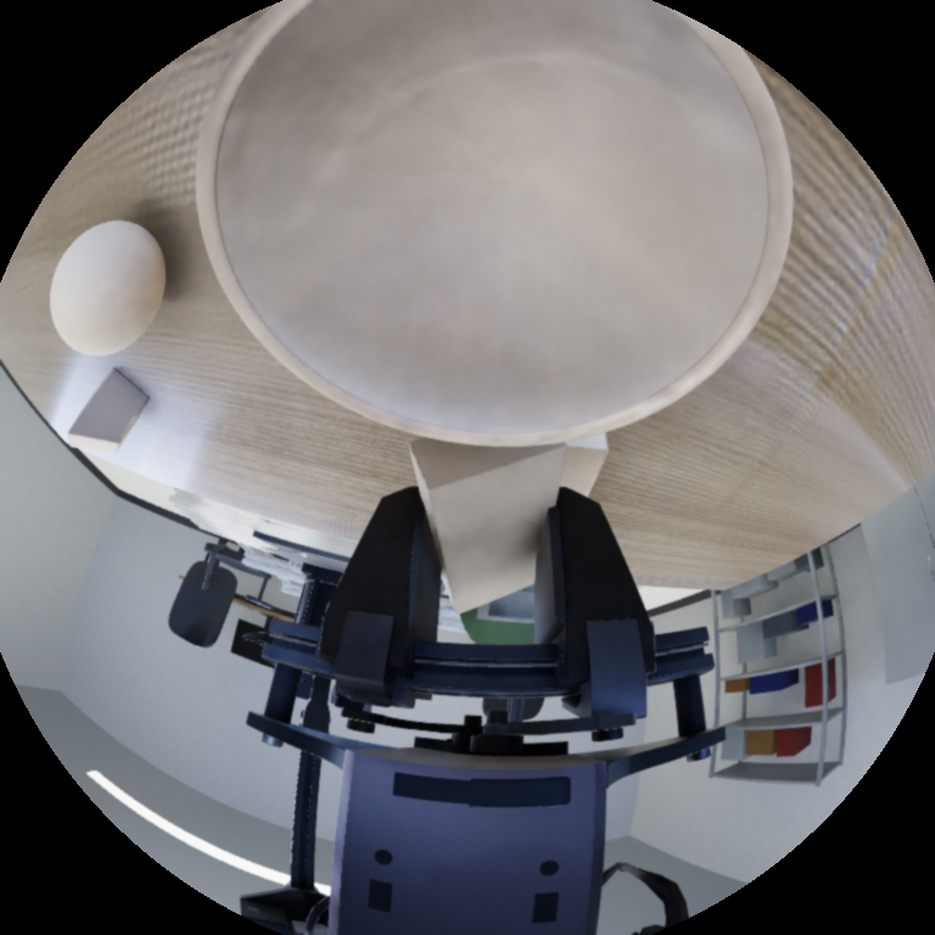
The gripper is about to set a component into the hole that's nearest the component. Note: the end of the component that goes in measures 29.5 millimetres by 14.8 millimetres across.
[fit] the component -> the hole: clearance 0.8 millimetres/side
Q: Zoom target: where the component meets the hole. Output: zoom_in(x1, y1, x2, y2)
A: zoom_in(360, 390, 630, 660)
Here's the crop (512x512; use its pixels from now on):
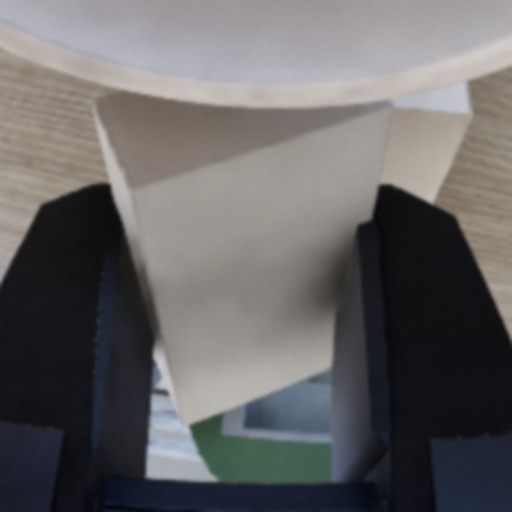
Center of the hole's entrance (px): (311, 398)
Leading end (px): (246, 362)
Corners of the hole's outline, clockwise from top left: (246, 359), (380, 367), (377, 436), (238, 427)
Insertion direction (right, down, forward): [0.09, 0.56, 0.83]
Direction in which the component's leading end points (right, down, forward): [0.06, 0.71, 0.70]

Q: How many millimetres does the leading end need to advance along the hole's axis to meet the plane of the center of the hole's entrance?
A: Can't tell exactly from nearly end-on: about 22 to 38 mm. A look from the side would settle it.
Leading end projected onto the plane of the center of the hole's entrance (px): (250, 402)
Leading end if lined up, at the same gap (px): (323, 356)

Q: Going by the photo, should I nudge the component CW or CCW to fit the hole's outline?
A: Nudge it 29.8° CW.

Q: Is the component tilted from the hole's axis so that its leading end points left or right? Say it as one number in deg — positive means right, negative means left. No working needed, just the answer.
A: -1.3

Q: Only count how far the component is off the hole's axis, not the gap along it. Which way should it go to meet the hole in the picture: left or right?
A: Right

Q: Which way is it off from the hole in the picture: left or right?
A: Left

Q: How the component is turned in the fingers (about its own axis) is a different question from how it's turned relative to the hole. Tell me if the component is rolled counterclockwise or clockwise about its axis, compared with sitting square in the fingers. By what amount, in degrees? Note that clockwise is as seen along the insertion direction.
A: Counterclockwise, 25.2°

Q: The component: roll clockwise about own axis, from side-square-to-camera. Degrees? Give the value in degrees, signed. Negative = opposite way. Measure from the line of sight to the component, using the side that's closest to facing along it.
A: -22.5

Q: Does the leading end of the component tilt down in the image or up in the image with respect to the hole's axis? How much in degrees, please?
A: Down, 11.6°

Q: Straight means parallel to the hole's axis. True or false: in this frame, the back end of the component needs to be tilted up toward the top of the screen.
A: False
